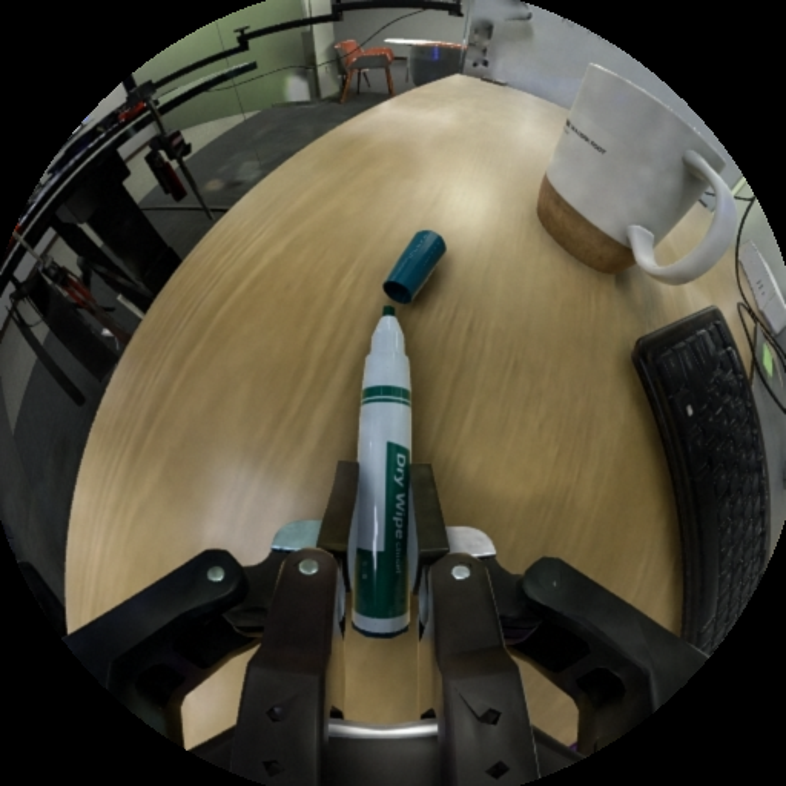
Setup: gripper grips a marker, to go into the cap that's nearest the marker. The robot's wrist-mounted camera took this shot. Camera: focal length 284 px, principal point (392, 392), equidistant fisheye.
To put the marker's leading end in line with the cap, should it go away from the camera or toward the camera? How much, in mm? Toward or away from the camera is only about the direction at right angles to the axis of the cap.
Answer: 1 mm away

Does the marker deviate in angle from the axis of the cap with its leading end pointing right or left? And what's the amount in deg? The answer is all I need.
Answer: 25 deg left

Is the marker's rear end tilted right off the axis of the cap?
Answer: Yes
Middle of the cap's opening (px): (397, 292)
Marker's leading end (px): (387, 305)
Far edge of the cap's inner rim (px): (392, 299)
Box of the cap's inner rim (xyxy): [383, 281, 411, 303]
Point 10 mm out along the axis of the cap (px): (385, 309)
